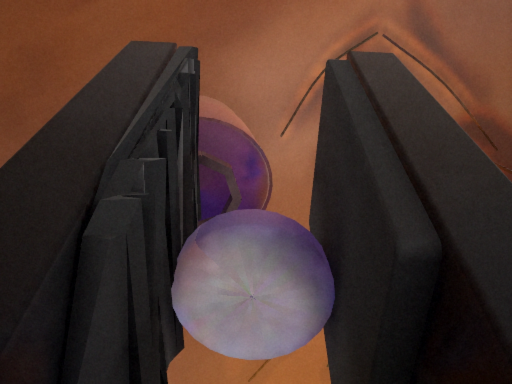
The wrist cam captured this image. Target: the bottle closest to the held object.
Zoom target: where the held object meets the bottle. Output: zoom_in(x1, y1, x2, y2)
zoom_in(80, 70, 370, 360)
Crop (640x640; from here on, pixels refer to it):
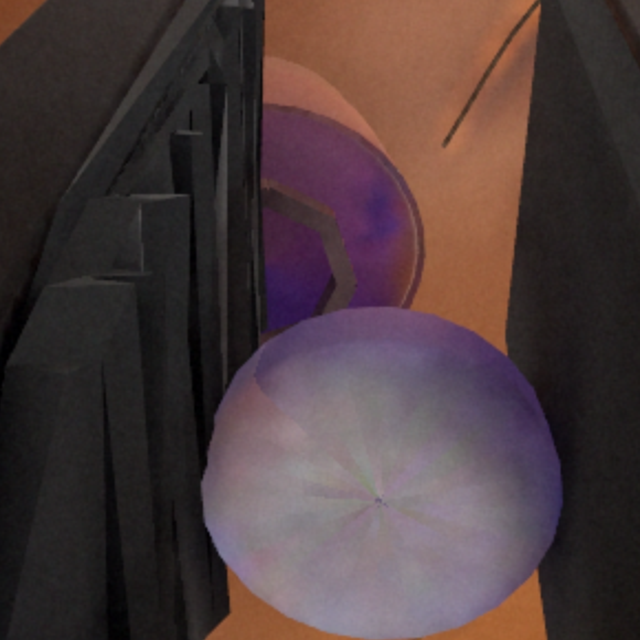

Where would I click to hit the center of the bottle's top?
(262, 281)

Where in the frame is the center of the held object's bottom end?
(382, 443)

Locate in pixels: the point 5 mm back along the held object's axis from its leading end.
(381, 480)

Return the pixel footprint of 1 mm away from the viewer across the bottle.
13.5

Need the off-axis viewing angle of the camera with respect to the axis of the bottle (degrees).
16

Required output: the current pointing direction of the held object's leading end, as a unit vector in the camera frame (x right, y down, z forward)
[0.00, -0.23, 0.97]

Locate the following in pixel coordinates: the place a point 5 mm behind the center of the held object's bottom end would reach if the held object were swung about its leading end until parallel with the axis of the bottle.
(392, 483)

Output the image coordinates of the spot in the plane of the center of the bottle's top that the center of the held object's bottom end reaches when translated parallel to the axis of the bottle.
(349, 314)

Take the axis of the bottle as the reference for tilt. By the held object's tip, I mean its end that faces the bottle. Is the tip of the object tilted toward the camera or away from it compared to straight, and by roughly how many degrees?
Away from the camera, 3°

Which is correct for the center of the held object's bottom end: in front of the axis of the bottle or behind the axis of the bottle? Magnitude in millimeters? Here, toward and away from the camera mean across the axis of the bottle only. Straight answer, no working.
3 mm behind

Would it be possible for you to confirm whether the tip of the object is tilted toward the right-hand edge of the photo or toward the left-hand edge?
It is tilted toward the right-hand edge.

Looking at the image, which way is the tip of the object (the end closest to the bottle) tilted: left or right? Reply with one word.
right
